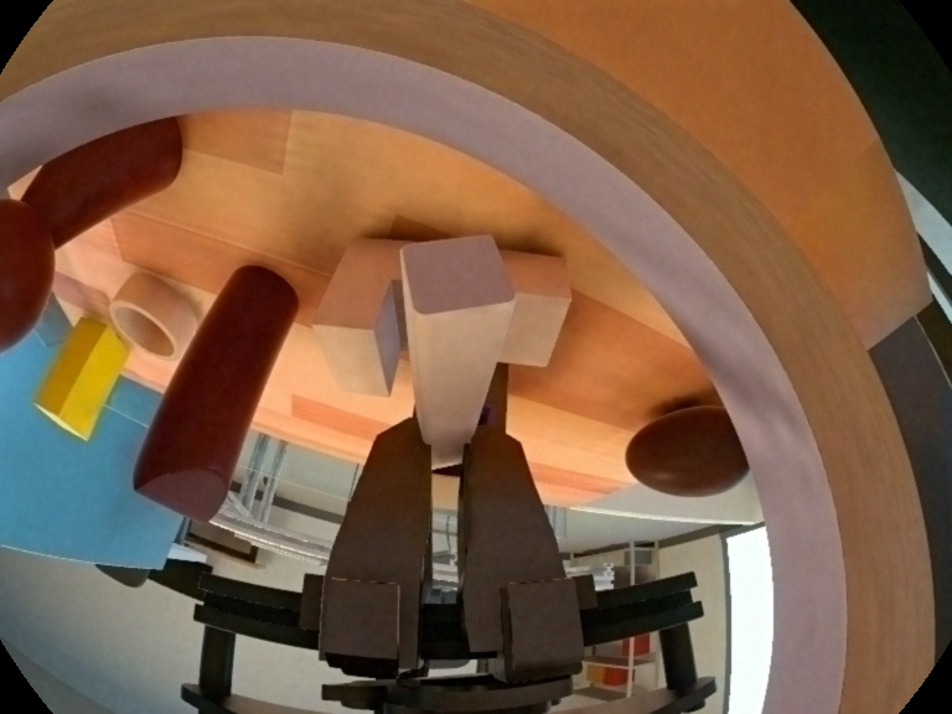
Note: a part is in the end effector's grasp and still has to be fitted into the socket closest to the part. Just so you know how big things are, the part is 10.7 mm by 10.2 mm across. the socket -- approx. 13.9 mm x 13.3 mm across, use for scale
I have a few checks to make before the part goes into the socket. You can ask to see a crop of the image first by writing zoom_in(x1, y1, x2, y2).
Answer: zoom_in(350, 340, 570, 560)
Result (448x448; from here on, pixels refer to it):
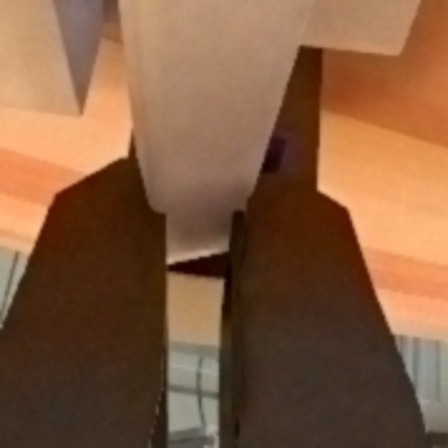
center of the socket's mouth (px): (236, 174)
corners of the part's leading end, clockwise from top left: (140, 193), (219, 177), (238, 249), (157, 267)
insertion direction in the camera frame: [-0.12, 0.58, 0.81]
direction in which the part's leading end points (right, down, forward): [-0.10, 0.48, 0.87]
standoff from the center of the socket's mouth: 2.9 mm
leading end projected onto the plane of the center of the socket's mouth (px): (188, 229)

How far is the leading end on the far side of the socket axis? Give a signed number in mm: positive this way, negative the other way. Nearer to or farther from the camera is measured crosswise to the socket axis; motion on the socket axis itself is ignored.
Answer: -9.3

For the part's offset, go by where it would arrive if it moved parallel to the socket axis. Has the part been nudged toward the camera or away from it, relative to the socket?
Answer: Toward it

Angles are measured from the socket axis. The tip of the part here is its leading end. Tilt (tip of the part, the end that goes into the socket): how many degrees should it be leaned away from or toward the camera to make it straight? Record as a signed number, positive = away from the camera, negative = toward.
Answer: -7°

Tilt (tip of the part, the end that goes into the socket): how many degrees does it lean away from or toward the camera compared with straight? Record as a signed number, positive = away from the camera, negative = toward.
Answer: 7°

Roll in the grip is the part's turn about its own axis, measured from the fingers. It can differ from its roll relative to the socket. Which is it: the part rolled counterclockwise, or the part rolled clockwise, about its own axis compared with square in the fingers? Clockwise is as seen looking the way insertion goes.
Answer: counterclockwise

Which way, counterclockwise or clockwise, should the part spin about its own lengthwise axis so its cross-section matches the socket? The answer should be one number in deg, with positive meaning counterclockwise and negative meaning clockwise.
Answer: -20

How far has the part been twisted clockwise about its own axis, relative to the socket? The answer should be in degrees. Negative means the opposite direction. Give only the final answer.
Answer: -20
